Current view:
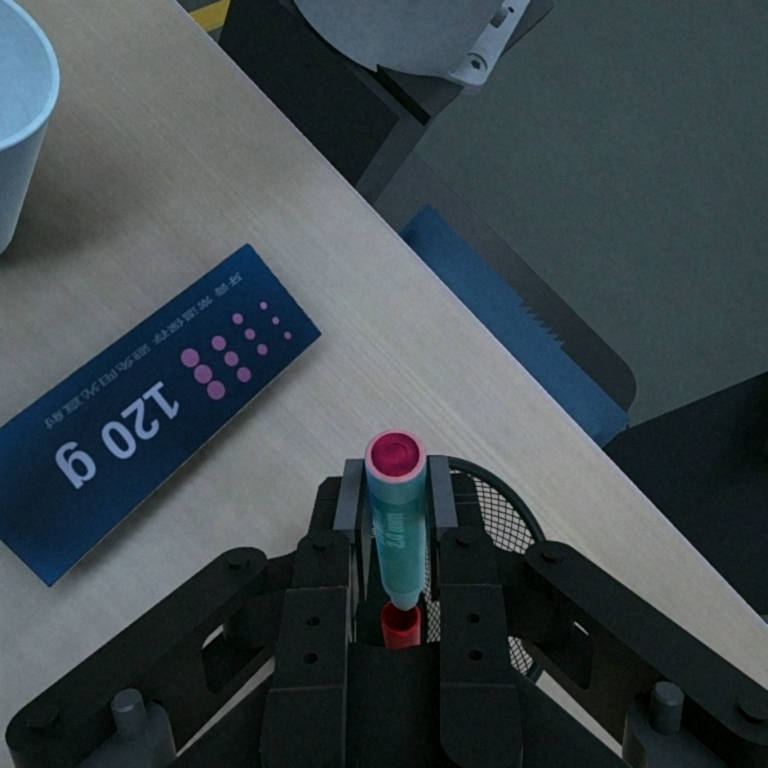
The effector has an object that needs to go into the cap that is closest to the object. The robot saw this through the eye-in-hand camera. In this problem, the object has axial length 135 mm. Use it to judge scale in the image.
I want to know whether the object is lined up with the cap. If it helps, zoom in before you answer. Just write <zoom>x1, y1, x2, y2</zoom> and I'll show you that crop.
<zoom>350, 540, 470, 660</zoom>
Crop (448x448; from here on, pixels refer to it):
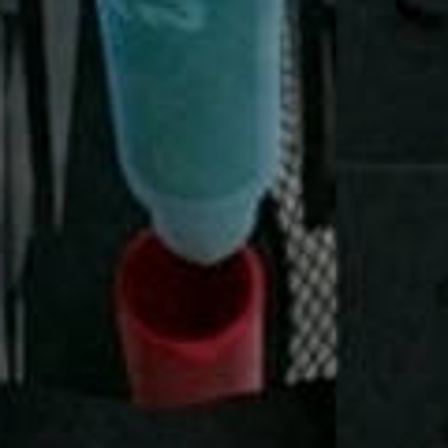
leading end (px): (206, 250)
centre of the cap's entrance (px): (188, 282)
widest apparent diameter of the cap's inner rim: 123 px
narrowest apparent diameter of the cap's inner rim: 114 px
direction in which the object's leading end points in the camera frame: [0.04, 0.56, 0.83]
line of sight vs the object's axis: 16.2 degrees
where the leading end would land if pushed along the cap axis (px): (207, 265)
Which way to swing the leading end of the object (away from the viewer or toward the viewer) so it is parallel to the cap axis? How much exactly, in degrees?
toward, 12.8 degrees
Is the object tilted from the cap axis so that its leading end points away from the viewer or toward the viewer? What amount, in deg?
away, 12.8 degrees
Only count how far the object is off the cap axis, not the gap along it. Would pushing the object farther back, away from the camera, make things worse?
Yes
